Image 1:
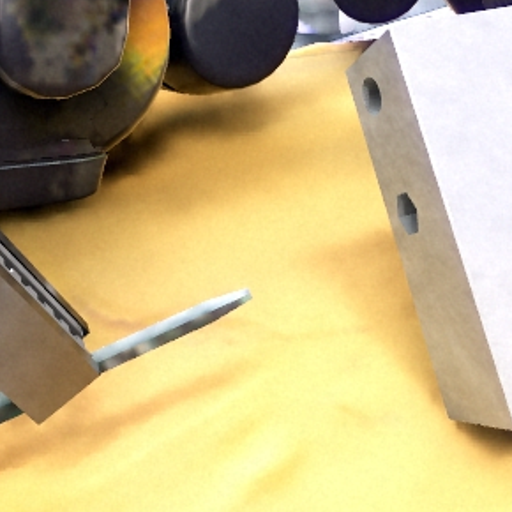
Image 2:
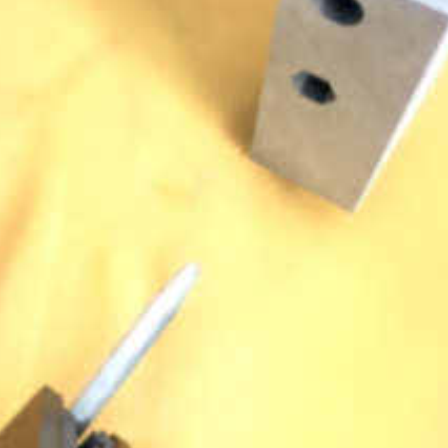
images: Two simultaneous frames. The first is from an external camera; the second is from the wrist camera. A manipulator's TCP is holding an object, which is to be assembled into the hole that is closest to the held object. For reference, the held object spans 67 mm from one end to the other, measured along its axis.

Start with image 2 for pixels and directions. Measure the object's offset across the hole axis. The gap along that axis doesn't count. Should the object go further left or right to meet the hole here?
right
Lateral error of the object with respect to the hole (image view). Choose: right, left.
Left
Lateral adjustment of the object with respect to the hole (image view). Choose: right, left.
Right
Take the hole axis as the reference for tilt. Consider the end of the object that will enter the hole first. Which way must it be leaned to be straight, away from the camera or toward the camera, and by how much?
Away from the camera, 11°
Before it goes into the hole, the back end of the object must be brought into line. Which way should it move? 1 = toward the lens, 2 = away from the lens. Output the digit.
1
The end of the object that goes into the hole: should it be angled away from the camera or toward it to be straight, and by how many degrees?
Away from the camera, 11°
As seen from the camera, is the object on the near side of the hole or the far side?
far
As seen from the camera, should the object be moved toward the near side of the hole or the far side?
near
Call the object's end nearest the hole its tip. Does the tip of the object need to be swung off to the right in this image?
No.
